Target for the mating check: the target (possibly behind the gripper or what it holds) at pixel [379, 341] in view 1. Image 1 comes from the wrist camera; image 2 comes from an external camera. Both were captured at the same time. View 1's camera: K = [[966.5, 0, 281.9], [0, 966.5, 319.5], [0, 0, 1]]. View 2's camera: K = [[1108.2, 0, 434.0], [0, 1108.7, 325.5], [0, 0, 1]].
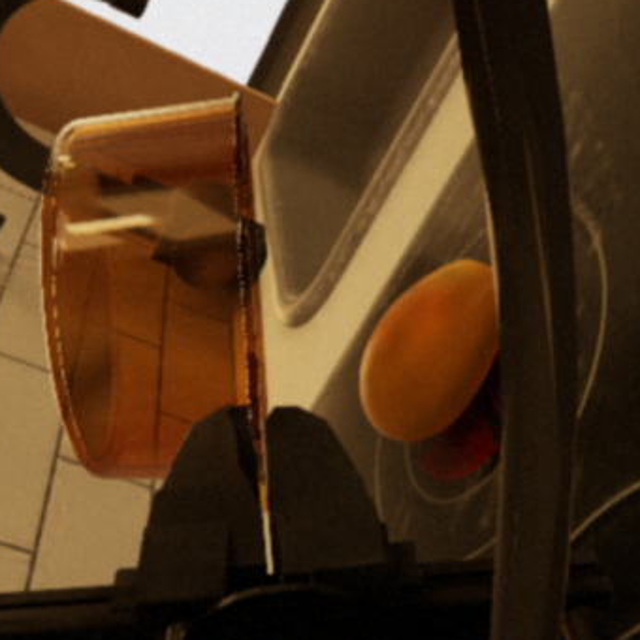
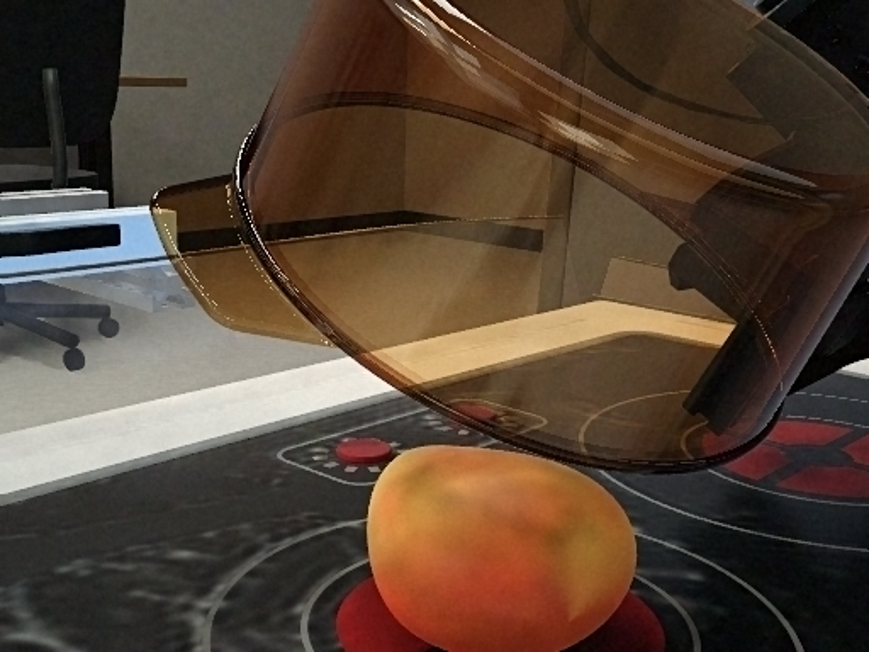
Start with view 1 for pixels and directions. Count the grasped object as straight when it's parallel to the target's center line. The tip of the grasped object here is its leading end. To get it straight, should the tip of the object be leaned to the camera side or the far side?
Lean it 15° to the far side.

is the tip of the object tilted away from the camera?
no

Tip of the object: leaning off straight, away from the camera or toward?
Toward

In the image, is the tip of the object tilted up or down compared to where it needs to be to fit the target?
up

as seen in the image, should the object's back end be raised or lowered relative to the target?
it should be raised.
